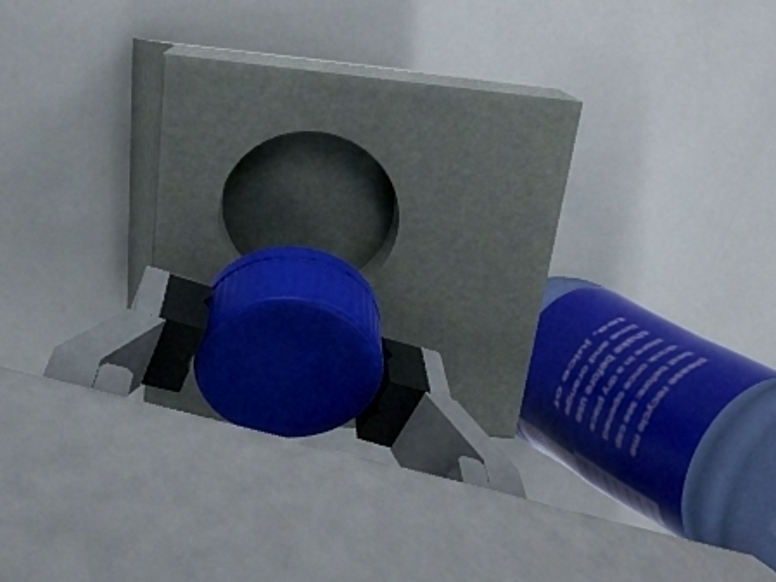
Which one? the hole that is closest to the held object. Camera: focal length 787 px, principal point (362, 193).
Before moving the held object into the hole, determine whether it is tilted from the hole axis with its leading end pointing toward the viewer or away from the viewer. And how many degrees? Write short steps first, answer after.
Leading end at (290, 318)
10 mm back along its center line: (289, 348)
If it were straight, that would be at (289, 339)
The difference has a component of 9.7 px away from the viewer
At about 4.18 px/mm, that's 9.7 / 4.18 = 2.3 mm
Its rear end leans asin(2.3 / 10) = 13° that way, so its leading end points toward the viewer
Answer: toward, 13 degrees

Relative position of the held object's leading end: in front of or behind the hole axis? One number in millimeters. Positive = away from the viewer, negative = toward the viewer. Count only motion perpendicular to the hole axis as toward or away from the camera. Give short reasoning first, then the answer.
Leading end at (290, 318), hole at (308, 219)
Gap along the axis ≈ 20.8 mm
Pushed straight in, it lands at (291, 283)
Its miss has a component of 63.2 px away from the viewer
Scale that way ≈ 3.75 px/mm
Offset = 63.2 / 3.75 = 16.9 mm
Answer: +16.9
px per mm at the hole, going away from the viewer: 3.8
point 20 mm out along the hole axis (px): (309, 248)
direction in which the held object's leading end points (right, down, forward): [-0.06, -0.50, 0.86]
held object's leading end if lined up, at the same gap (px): (309, 249)
